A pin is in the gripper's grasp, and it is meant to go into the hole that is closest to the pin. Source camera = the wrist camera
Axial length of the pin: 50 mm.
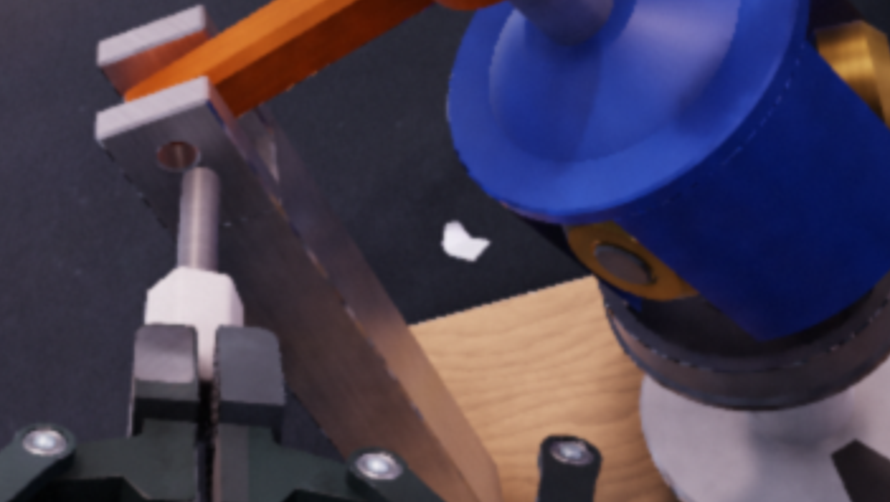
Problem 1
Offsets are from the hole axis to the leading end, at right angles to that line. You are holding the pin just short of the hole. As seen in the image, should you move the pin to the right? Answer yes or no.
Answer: No
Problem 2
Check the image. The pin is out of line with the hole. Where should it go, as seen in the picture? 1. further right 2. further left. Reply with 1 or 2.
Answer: 2
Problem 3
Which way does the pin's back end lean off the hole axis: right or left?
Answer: Left
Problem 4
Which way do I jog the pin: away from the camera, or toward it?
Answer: toward
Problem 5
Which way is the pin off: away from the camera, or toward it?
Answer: away
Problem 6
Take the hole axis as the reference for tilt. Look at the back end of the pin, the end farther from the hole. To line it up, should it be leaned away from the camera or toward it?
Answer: Away
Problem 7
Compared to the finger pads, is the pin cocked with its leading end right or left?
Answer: Right
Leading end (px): [201, 178]
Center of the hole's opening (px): [177, 156]
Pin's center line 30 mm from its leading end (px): [194, 308]
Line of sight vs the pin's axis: 39°
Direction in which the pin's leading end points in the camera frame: [0.07, -0.56, 0.82]
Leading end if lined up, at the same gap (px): [177, 171]
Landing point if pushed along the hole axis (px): [200, 163]
